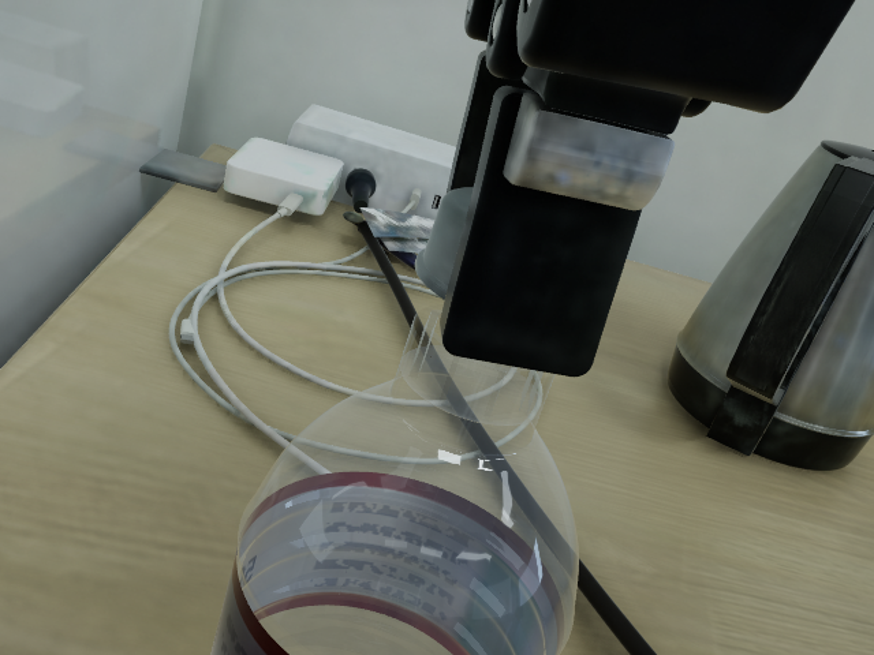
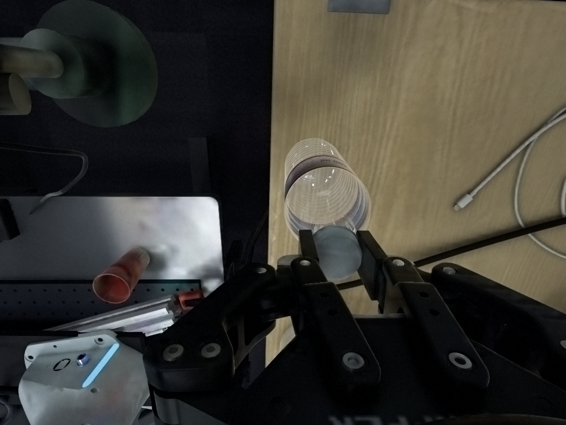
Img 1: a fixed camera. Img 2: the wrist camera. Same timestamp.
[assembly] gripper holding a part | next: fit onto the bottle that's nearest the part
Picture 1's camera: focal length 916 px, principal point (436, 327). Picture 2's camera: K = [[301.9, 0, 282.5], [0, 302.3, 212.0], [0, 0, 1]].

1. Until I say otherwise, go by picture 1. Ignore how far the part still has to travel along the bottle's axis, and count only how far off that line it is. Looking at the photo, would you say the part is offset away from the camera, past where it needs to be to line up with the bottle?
No
